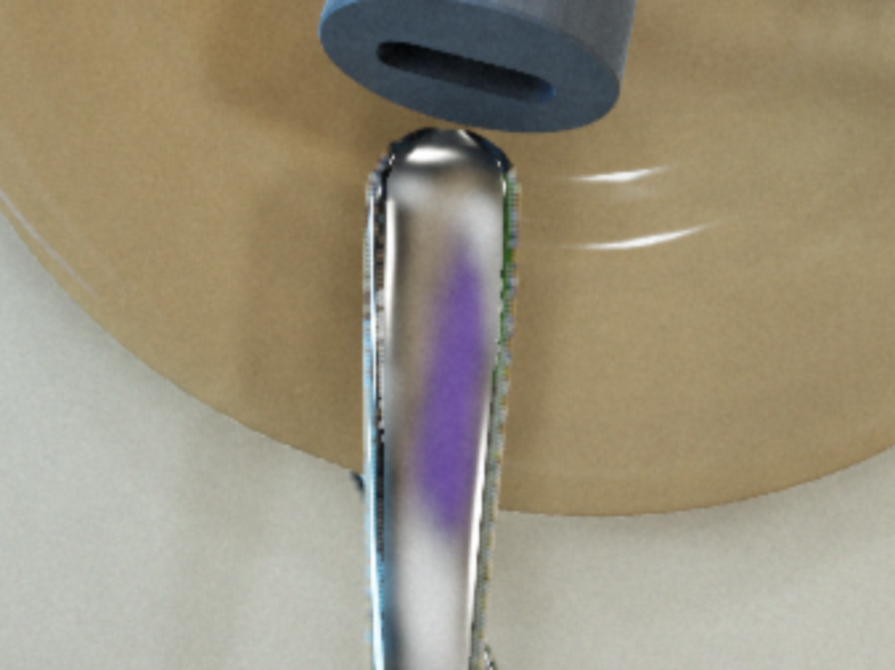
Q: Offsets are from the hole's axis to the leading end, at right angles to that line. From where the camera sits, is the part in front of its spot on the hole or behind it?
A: behind
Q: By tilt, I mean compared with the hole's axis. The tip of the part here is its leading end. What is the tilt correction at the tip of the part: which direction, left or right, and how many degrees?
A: Right, 11°
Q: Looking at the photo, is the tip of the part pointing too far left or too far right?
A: It's pointing too far left.
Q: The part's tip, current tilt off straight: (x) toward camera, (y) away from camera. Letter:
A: x
